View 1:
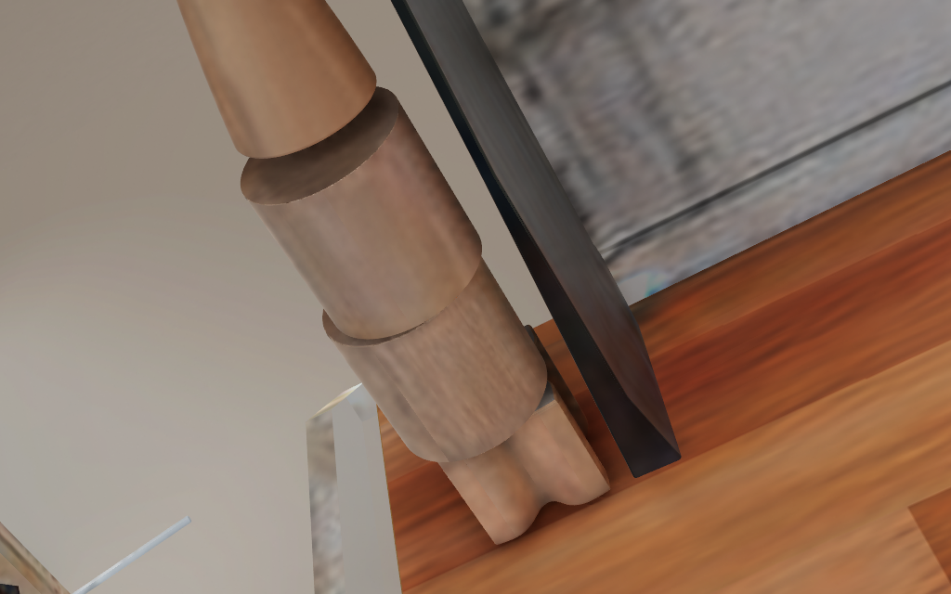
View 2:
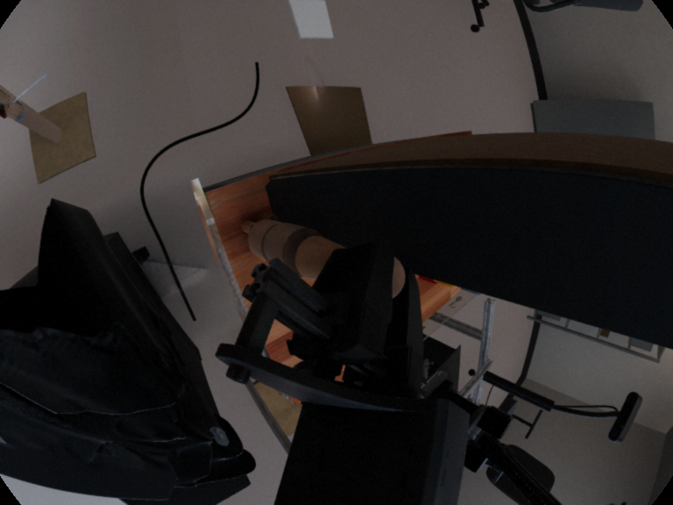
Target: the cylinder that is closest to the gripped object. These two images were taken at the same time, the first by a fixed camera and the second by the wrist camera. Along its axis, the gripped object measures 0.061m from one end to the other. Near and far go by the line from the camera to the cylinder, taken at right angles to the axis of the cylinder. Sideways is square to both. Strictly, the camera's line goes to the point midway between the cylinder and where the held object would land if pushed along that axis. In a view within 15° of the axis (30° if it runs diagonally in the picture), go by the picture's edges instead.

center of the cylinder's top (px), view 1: [318, 143]
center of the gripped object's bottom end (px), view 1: [305, 111]
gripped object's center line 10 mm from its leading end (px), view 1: [276, 57]
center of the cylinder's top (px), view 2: [305, 252]
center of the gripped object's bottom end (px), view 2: [314, 257]
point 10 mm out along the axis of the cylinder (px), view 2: [313, 256]
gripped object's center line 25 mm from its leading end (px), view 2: [342, 265]
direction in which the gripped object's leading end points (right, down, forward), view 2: [-0.61, -0.14, 0.78]
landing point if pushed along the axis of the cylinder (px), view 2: [308, 255]
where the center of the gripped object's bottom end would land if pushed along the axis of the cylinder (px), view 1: [327, 145]

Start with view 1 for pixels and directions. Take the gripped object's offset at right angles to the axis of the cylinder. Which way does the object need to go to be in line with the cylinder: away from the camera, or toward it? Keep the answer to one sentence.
It needs to go away from the camera.

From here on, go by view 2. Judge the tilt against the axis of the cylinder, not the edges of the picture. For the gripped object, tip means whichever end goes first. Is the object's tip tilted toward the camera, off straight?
Yes.

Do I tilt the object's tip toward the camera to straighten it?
No.

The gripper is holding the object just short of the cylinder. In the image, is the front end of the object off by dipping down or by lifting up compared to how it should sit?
down

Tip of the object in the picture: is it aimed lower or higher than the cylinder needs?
lower
